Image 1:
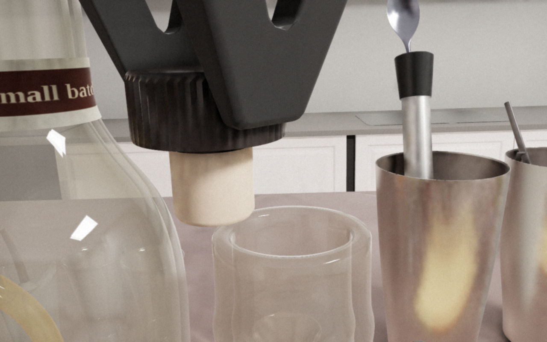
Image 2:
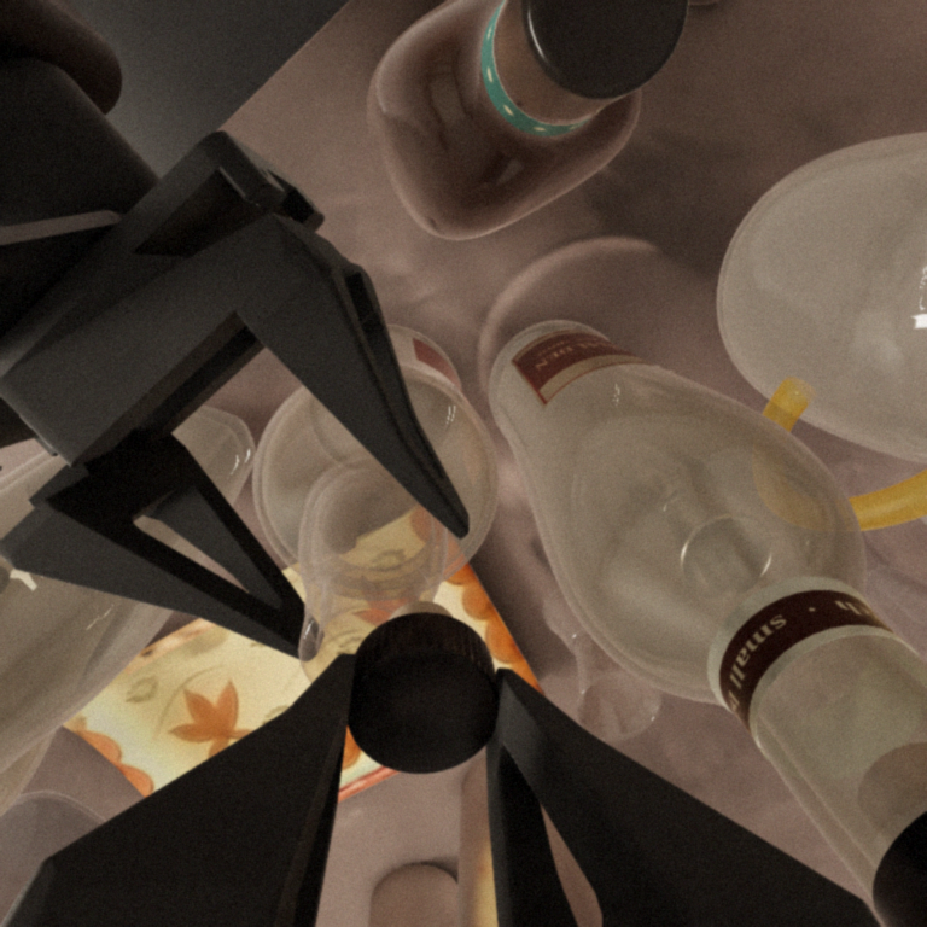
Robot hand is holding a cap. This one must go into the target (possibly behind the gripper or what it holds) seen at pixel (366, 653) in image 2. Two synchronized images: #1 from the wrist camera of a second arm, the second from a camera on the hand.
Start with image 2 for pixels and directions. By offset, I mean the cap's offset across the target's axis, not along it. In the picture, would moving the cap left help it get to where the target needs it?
Yes
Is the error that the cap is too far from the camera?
No
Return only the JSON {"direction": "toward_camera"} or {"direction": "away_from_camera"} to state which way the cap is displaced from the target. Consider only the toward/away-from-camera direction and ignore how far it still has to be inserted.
{"direction": "toward_camera"}
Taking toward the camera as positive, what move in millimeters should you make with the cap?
-8.4 mm
